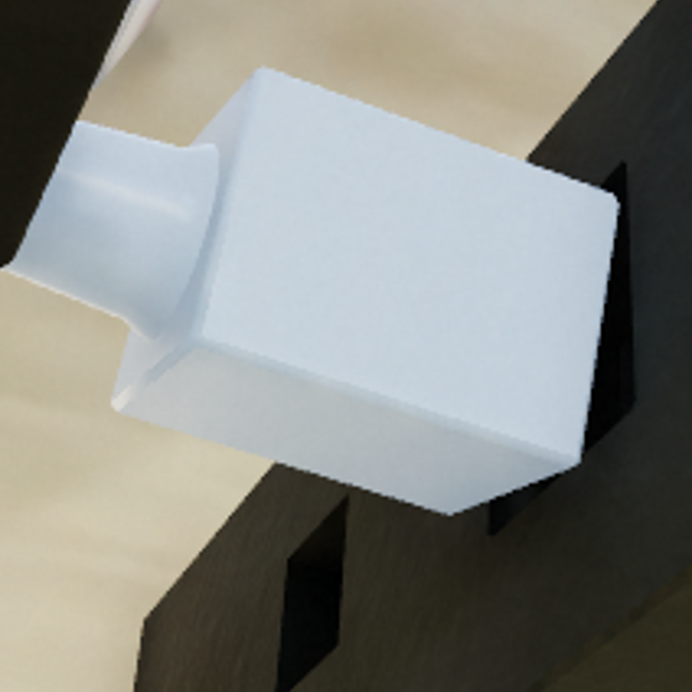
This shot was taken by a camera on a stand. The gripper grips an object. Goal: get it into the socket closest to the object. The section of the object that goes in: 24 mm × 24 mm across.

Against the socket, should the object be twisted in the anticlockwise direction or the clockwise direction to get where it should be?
anticlockwise

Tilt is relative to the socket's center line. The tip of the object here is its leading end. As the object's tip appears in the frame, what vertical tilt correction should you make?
Tip tilted up

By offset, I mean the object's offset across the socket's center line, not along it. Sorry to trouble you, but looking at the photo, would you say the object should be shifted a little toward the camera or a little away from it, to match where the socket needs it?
toward

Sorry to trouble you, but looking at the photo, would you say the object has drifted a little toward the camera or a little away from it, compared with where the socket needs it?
away

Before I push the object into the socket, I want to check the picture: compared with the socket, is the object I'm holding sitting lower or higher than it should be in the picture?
lower
